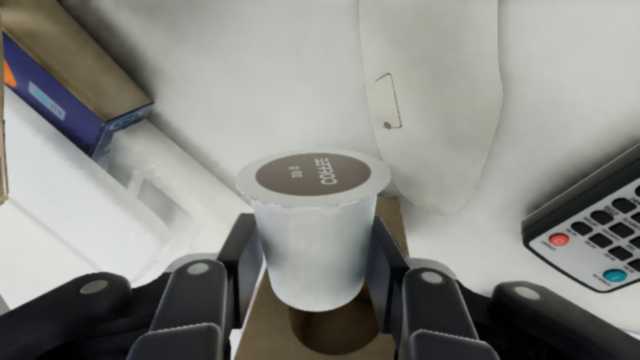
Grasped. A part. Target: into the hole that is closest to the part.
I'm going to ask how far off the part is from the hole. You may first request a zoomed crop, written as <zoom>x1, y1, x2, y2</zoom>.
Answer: <zoom>180, 30, 510, 360</zoom>
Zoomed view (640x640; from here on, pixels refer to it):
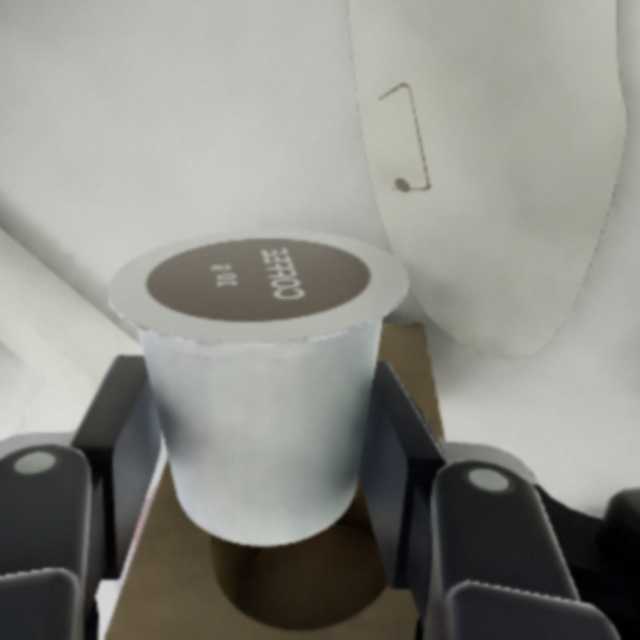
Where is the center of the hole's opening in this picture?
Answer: [304, 531]
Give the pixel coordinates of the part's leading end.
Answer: [266, 475]
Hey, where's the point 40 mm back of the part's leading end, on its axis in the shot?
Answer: [259, 297]
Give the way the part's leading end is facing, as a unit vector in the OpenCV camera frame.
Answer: [0.03, 0.92, 0.39]
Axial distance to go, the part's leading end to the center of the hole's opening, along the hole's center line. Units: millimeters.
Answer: 19.3 mm
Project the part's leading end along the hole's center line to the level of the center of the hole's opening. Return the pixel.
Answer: [282, 534]
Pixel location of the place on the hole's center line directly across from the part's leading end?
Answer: [290, 471]
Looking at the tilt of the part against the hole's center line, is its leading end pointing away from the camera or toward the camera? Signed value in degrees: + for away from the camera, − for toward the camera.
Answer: -6
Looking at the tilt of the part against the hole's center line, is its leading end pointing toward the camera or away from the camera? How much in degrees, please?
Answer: toward, 6°
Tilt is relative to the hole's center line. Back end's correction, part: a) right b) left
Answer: b
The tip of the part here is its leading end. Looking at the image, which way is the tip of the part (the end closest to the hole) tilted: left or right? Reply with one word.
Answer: left
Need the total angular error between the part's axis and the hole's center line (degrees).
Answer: 11°
